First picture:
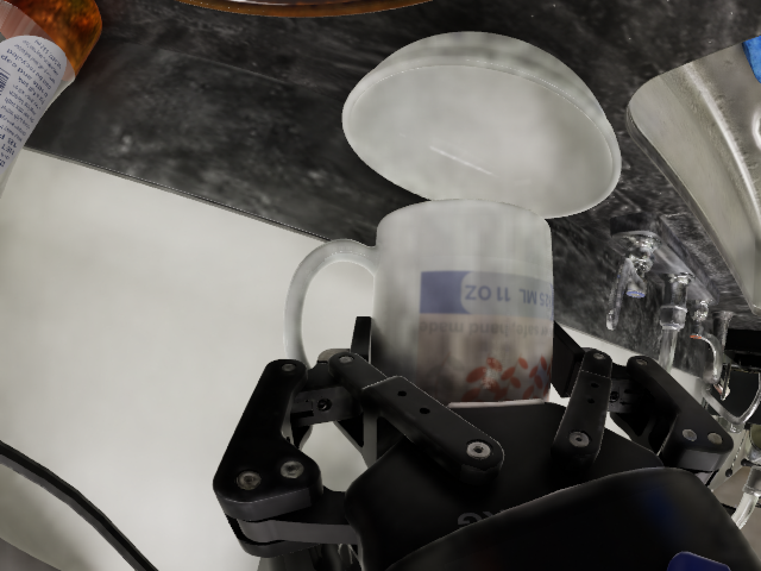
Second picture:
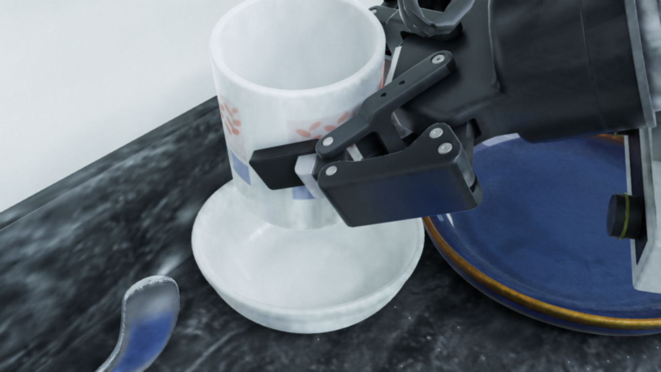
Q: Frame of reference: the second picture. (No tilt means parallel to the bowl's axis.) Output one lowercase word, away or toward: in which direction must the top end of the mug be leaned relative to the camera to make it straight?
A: away

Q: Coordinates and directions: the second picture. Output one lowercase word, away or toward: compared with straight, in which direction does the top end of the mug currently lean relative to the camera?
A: toward

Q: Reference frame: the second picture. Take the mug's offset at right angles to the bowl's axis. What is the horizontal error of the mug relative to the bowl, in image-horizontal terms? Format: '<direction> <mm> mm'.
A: left 1 mm

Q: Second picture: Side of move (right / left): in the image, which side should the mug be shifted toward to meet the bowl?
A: Right
